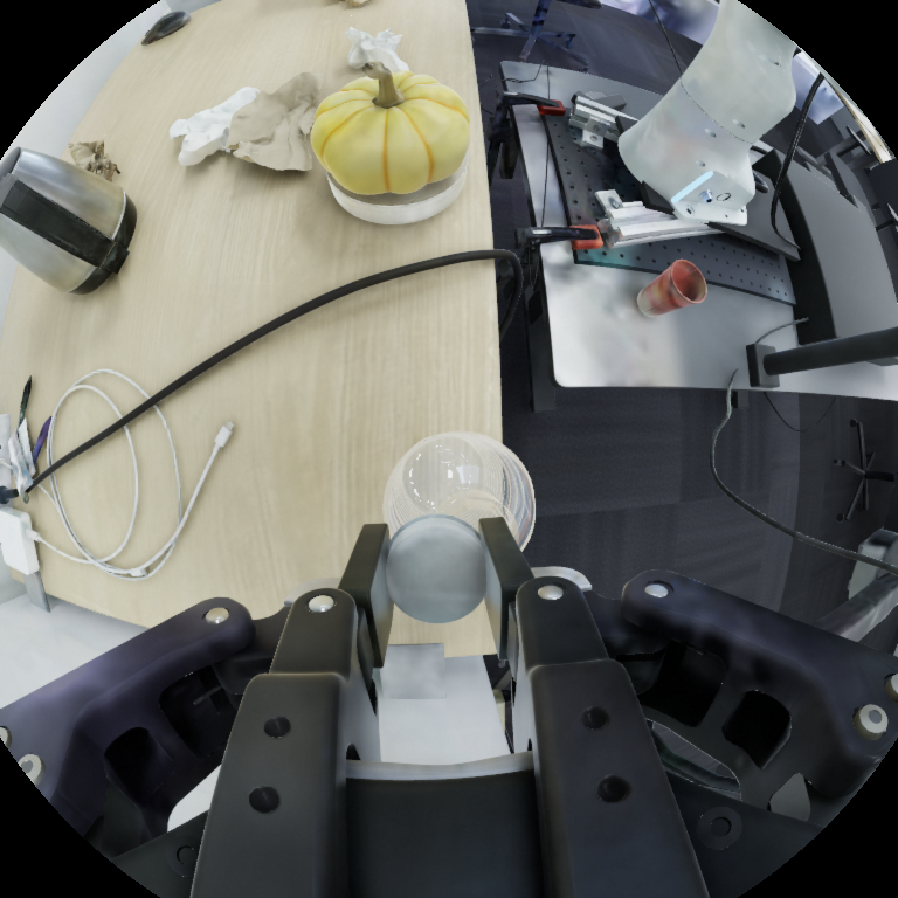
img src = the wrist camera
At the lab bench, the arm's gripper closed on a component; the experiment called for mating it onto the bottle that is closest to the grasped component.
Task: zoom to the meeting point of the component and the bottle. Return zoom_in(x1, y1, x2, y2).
zoom_in(260, 440, 540, 720)
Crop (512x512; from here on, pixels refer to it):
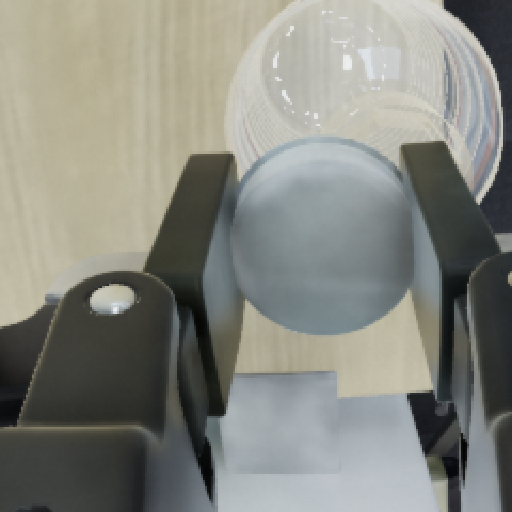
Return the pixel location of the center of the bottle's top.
(396, 183)
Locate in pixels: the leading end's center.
(323, 225)
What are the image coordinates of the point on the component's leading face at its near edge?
(295, 138)
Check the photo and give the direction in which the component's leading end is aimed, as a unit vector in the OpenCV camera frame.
[-0.05, -0.05, 1.00]
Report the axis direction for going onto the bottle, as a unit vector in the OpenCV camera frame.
[-0.07, -0.03, 1.00]
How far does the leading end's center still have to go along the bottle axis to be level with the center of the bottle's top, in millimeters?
2 mm
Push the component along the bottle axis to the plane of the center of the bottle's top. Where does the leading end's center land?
(322, 220)
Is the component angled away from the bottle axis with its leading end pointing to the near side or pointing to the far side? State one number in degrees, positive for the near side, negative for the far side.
1
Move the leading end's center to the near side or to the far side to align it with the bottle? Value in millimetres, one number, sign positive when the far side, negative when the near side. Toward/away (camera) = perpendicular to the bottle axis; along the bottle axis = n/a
-2
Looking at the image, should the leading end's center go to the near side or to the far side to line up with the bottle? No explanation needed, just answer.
Near side
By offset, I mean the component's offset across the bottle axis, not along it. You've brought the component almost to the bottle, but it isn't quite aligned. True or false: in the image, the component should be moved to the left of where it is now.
False
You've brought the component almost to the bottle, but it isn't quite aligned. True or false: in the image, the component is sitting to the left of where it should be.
True
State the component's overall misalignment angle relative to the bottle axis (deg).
1°
